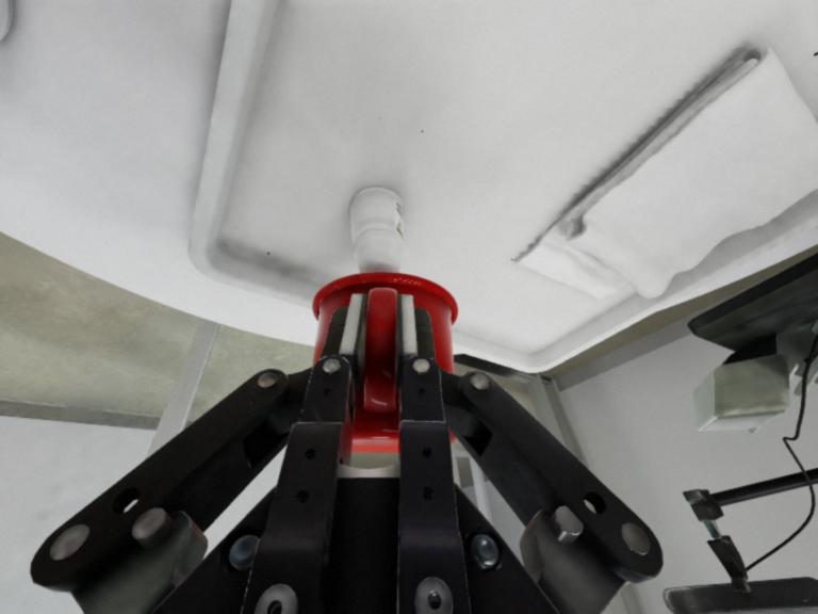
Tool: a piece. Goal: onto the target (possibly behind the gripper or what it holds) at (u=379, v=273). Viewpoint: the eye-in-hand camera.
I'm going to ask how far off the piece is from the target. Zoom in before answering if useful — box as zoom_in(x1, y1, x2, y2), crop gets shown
zoom_in(270, 230, 520, 480)
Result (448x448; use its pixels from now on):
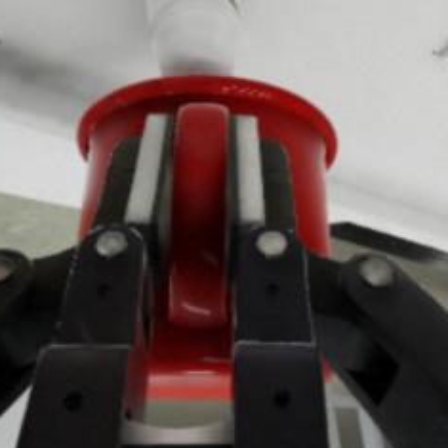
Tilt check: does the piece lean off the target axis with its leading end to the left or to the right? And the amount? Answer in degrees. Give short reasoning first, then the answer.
Leading end at [208, 144]
50 mm back along its center line: [203, 282]
If it were straight, that would be at [214, 272]
The difference has a component of 11.3 px to the left
At about 3.2 px/mm, that's 11.3 / 3.2 = 3.5 mm
Its back end leans asin(3.5 / 50) = 4° that way, so its leading end points to the right
Answer: Right, 4 degrees
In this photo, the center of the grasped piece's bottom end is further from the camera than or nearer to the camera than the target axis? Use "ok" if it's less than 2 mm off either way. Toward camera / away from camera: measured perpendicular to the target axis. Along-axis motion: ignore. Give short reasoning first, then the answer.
Leading end at [208, 144], target at [197, 78]
Gap along the axis ≈ 26.3 mm
Pushed straight on, it lands at [206, 91]
Its miss has a component of 13.3 px further from the camera
Scale that way ≈ 1.82 px/mm
Offset = 13.3 / 1.82 = 7.3 mm
Answer: Further
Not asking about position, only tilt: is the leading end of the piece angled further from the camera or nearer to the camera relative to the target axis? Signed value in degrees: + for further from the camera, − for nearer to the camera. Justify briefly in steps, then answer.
If it were straight, the piece would be seen about 52° from end-on
It's seen about 62° from end-on
Its back end leans 62 - 52 = 10° further from the camera, so its leading end points nearer to the camera
Answer: -10
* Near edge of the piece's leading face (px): [204, 69]
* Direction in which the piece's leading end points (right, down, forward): [0.00, -0.87, 0.49]
